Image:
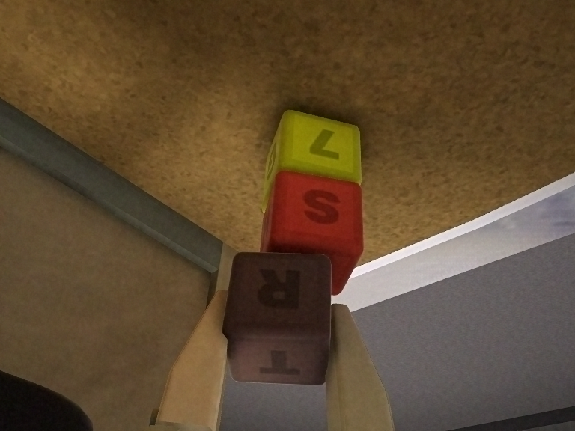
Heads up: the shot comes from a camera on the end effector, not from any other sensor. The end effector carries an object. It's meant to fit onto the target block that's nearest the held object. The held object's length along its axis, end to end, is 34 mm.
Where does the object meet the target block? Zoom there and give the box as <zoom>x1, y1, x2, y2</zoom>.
<zoom>170, 200, 390, 420</zoom>
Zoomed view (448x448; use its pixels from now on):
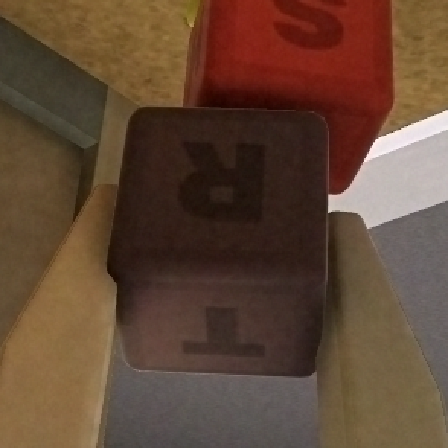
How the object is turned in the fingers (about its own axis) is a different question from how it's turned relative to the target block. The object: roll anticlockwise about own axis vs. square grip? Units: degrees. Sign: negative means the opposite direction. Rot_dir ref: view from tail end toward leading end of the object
8
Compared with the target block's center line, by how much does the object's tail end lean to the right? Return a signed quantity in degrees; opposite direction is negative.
-1
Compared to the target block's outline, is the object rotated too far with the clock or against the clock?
against
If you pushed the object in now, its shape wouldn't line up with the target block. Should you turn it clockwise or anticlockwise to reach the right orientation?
Turn it clockwise.
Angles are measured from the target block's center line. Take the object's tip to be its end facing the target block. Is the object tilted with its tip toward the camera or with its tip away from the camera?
It's tilted 5° with its tip away from the camera.
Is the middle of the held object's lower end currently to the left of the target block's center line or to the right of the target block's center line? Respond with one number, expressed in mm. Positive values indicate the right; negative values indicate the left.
-9.0
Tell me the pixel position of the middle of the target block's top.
x=281, y=145
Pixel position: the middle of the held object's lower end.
x=230, y=160
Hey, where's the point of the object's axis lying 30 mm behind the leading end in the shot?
x=219, y=308
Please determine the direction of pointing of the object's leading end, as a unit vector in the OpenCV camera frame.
[0.06, -0.73, 0.68]
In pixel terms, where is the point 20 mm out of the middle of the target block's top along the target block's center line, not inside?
x=277, y=243
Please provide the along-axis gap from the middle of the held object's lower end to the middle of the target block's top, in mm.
4.1 mm
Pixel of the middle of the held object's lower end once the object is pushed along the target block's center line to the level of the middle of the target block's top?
x=232, y=141
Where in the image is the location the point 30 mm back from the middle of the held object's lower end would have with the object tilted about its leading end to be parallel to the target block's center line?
x=220, y=315
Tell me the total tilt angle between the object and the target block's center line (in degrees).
5°
